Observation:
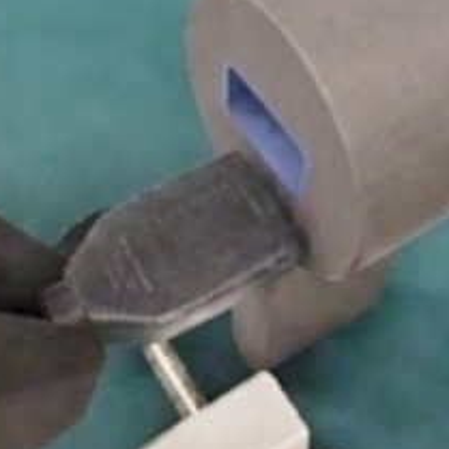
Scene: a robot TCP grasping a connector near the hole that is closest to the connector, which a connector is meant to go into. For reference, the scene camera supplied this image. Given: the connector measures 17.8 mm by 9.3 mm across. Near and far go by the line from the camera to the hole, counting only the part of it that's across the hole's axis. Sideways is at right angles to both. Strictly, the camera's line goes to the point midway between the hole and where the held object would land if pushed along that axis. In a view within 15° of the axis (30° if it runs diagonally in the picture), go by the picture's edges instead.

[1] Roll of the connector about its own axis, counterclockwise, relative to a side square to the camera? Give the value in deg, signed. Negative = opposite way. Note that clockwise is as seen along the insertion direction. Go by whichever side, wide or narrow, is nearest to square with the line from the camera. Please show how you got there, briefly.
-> Across its leading end, its midline runs from (236, 159) to (301, 259)
Square to the camera, that would run from (240, 152) to (296, 265)
So it's rolled about 19° counterclockwise
Answer: 19

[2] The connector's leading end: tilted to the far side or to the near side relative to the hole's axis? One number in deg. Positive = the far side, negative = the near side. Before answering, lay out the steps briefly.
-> If it were straight, the connector would be seen about 68° from end-on
It's seen about 69° from end-on
Its rear end leans 69 - 68 = 1° to the far side, so its leading end points to the near side
Answer: -1

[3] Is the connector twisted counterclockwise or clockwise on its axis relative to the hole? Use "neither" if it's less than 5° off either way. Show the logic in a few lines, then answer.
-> Across its leading end, its midline runs from (236, 159) to (301, 259)
Matched to the hole, that would run from (235, 164) to (302, 254)
So it's rolled about 9° clockwise
Answer: clockwise

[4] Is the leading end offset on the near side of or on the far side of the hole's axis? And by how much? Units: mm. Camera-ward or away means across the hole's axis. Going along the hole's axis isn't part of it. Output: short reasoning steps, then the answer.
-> Leading end at (267, 207), hole at (262, 130)
Gap along the axis ≈ 2.2 mm
Pushed straight in, it lands at (279, 201)
Its miss has a component of 15.8 px to the far side
Scale that way ≈ 2.68 px/mm
Offset = 15.8 / 2.68 = 5.9 mm
Answer: far side, 5.9 mm

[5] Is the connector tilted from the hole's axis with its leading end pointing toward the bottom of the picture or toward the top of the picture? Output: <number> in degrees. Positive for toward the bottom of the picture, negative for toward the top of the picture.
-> 0

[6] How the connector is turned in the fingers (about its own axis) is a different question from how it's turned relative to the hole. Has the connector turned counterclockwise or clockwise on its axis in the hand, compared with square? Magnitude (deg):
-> clockwise, 16°

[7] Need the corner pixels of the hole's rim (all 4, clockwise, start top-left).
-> (228, 61), (305, 153), (298, 201), (225, 109)

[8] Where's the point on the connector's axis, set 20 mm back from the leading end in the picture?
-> (146, 270)

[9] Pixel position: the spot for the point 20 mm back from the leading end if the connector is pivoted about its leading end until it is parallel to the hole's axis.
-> (147, 270)
